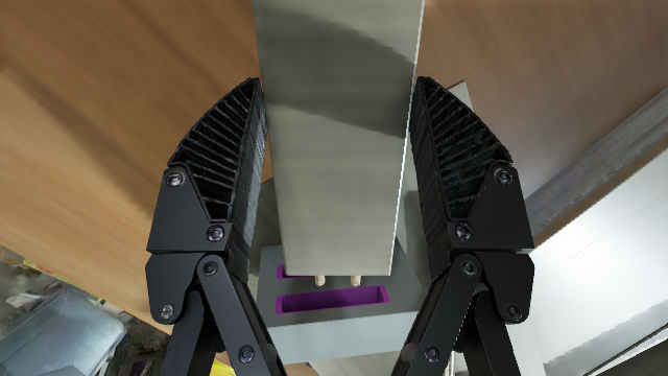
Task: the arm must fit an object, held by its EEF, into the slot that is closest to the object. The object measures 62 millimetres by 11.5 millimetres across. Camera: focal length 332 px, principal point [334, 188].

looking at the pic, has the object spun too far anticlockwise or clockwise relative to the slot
clockwise

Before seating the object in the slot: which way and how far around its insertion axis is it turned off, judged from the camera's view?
clockwise 8°

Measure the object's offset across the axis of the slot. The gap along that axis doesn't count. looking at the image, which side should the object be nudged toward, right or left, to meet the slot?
left

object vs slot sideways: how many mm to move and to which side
3.3 mm, left

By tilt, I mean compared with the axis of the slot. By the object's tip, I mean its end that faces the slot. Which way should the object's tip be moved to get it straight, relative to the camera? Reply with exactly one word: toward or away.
toward

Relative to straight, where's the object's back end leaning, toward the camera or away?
It's leaning toward the camera.

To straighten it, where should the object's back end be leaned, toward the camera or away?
It should be leaned away from the camera.
